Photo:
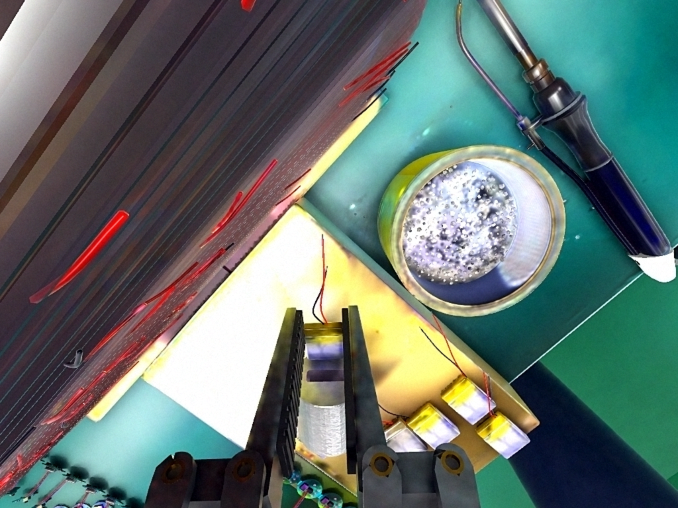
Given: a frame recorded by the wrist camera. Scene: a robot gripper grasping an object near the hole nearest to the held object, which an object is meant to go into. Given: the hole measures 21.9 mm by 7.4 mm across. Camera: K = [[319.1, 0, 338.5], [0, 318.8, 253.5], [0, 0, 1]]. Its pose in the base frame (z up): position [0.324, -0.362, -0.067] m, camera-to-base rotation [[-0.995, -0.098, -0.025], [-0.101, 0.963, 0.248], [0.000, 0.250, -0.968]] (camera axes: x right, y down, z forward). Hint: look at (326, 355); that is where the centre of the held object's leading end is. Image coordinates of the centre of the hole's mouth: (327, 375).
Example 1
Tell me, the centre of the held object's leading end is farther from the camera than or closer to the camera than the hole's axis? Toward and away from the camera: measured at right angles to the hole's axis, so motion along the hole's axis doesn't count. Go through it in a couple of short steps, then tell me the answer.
Leading end at (326, 355), hole at (327, 375)
Gap along the axis ≈ 1.8 mm
Pushed straight in, it lands at (326, 357)
Its miss has a component of 17.8 px farther from the camera
Scale that way ≈ 1.44 px/mm
Offset = 17.8 / 1.44 = 12.4 mm
=> Farther

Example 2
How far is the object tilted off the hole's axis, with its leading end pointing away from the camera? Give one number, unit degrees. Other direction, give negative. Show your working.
If it were straight, the object would be seen about 46° from end-on
It's seen about 29° from end-on
Its back end leans 46 - 29 = 17° closer to the camera, so its leading end points farther from the camera
=> 17

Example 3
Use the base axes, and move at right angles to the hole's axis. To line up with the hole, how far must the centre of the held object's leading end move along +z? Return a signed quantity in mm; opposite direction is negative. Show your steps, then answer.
Move right ≈ 0.4 mm, along [-0.99, -0.14, -0.07]
Move farther from the camera ≈ -12.4 mm, along [0.10, -0.20, -0.97]
z: 0.4 × -0.07 + -12.4 × -0.97 = 12.0 mm
=> 12.0

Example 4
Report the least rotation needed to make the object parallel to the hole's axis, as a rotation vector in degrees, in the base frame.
[17, 2, 0]

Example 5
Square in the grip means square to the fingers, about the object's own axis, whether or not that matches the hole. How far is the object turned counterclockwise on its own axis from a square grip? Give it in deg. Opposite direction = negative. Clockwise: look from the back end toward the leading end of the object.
0

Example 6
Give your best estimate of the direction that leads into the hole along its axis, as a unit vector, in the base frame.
[-0.12, 0.97, -0.21]

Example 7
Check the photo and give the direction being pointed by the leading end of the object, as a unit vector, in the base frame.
[-0.11, 0.86, -0.49]

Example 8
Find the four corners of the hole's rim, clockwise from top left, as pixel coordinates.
(307, 370), (349, 369), (349, 381), (305, 381)

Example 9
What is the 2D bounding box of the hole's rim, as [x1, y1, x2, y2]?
[305, 369, 349, 381]

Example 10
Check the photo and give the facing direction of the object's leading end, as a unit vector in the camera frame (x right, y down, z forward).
[0.02, 0.72, 0.69]
